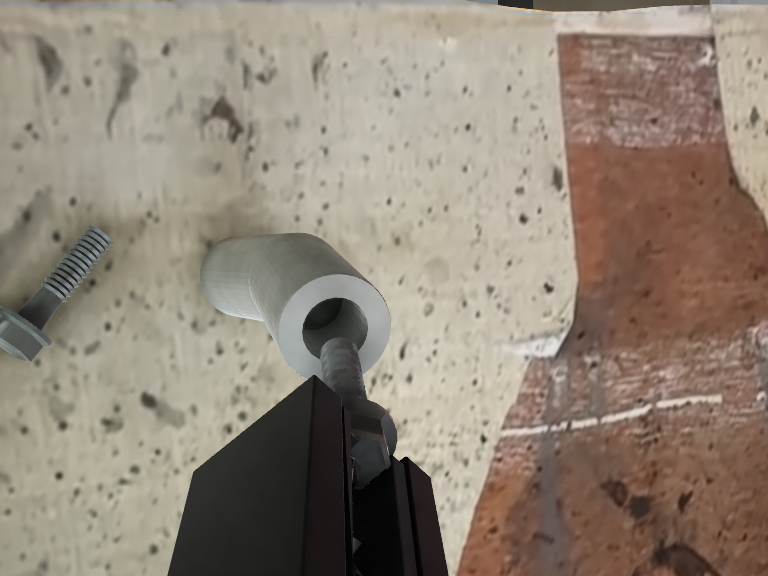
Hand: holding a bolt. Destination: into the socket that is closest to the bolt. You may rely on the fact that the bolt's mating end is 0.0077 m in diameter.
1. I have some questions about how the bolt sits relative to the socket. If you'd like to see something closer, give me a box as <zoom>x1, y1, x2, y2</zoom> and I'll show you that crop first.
<zoom>250, 270, 430, 450</zoom>
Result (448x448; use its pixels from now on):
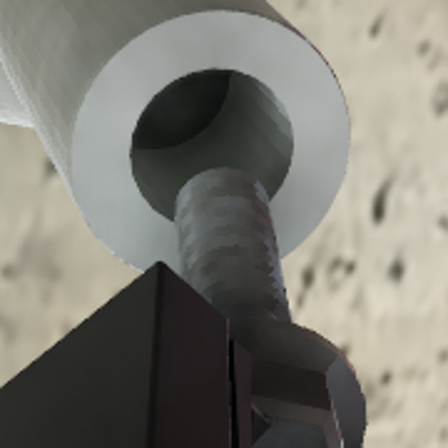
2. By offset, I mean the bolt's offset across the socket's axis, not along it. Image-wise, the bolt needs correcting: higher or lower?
Higher
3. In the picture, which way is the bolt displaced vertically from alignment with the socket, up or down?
Down
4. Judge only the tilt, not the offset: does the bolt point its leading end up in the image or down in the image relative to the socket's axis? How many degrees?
8.9° up
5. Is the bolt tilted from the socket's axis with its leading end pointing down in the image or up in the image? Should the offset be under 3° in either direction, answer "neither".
Up
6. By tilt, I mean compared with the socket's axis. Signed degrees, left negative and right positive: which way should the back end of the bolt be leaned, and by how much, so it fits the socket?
+9.2°
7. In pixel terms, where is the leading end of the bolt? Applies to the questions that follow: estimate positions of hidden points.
(222,210)
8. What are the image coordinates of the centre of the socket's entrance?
(212,149)
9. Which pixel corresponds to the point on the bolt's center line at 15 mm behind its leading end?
(236,304)
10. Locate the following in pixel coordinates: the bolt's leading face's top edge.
(221,167)
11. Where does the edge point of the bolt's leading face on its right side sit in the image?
(270,209)
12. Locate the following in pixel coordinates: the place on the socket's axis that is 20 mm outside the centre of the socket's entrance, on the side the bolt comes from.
(274,229)
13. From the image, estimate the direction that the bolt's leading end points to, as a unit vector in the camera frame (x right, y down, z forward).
[-0.12, -0.40, 0.91]
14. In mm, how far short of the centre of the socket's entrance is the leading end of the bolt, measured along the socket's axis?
1.9 mm
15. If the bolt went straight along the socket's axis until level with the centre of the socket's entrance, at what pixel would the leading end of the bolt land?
(216,203)
